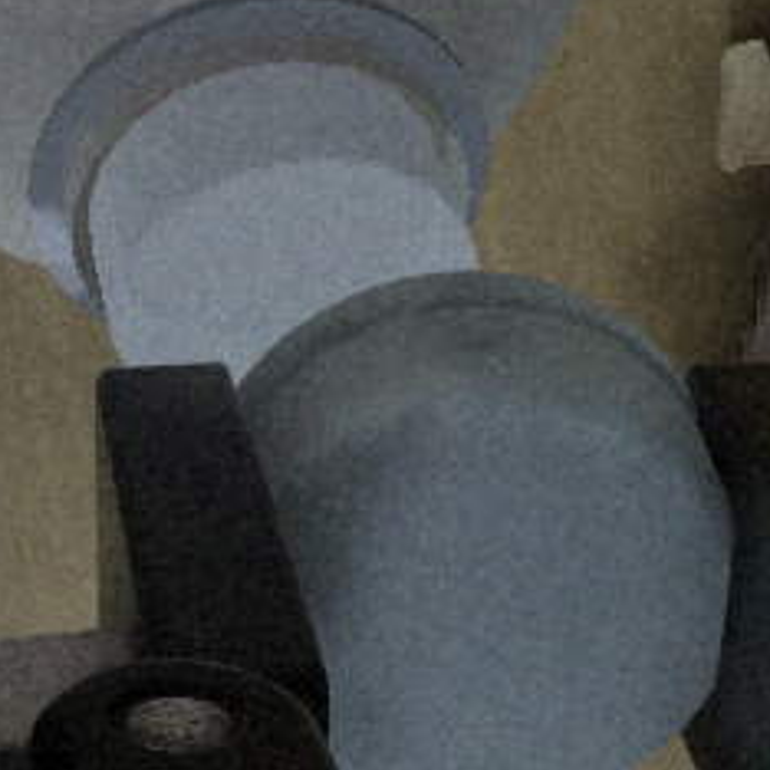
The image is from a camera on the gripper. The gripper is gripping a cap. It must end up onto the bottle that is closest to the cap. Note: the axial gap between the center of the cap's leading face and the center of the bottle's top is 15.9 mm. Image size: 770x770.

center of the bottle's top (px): [294, 302]
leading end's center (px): [452, 492]
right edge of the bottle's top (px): [476, 250]
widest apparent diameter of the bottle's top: 373 px
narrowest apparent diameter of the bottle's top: 269 px
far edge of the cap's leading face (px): [512, 694]
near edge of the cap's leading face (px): [388, 278]
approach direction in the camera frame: [-0.08, -0.56, 0.82]
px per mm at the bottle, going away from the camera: 12.2
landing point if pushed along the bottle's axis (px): [388, 297]
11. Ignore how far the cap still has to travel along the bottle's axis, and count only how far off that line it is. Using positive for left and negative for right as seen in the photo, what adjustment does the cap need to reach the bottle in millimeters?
+5 mm
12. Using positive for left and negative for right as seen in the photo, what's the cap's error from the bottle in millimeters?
-5 mm
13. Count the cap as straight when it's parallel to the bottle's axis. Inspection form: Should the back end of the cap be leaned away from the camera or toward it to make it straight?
The back end should be leaned 14° away from the camera.
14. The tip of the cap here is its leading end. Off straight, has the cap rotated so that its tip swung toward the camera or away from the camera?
Away from the camera
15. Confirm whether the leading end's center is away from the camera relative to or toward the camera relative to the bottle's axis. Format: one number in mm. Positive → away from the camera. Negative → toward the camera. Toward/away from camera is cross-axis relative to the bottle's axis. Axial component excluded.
+2
